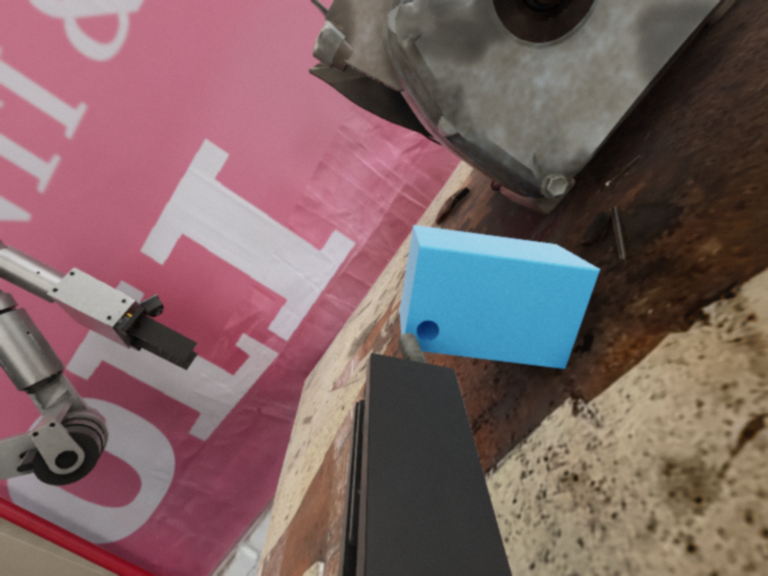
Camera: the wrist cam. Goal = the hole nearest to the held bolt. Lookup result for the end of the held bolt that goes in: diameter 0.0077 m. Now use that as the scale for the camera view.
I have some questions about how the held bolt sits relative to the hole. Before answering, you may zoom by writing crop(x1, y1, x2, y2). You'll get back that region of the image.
crop(350, 290, 450, 390)
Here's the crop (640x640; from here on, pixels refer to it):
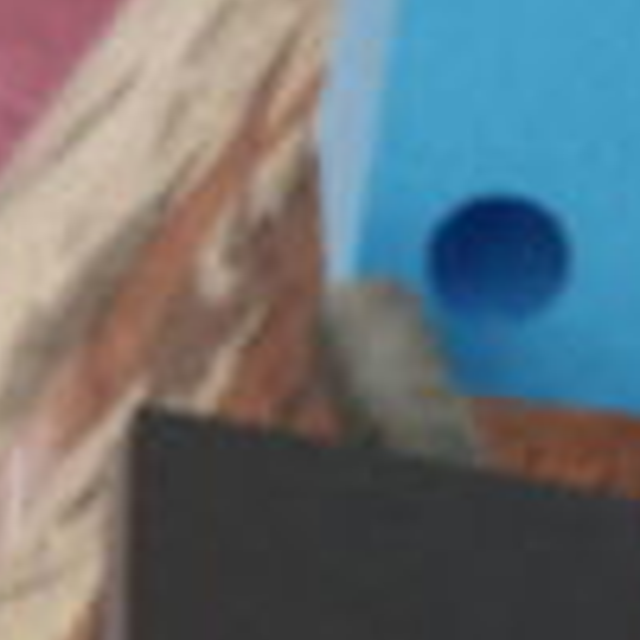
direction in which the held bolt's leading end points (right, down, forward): [-0.20, -0.51, 0.84]
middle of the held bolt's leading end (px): (365, 321)
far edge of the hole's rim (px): (507, 323)
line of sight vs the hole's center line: 28 deg
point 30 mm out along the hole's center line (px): (551, 505)
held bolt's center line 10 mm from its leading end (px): (405, 422)
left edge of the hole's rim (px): (426, 270)

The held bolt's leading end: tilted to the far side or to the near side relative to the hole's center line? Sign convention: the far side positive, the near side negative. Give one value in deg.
-13
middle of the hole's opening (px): (498, 260)
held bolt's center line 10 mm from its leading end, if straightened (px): (373, 398)
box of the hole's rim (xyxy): [426, 194, 571, 324]
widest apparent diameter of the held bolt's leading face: 118 px
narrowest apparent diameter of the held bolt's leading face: 89 px
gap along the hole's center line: 4.9 mm
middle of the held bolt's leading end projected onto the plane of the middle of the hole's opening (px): (362, 286)
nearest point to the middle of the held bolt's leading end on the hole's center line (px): (505, 294)

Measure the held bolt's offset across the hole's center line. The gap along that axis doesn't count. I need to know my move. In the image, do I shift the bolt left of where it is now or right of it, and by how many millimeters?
Right of it, 9.4 mm

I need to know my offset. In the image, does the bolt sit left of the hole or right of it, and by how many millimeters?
Left of it, 9.4 mm

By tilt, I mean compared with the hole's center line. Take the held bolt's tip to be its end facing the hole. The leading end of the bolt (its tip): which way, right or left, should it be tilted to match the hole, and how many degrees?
Right, 10°

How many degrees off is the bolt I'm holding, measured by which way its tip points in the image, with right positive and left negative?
-10°
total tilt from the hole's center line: 16 deg
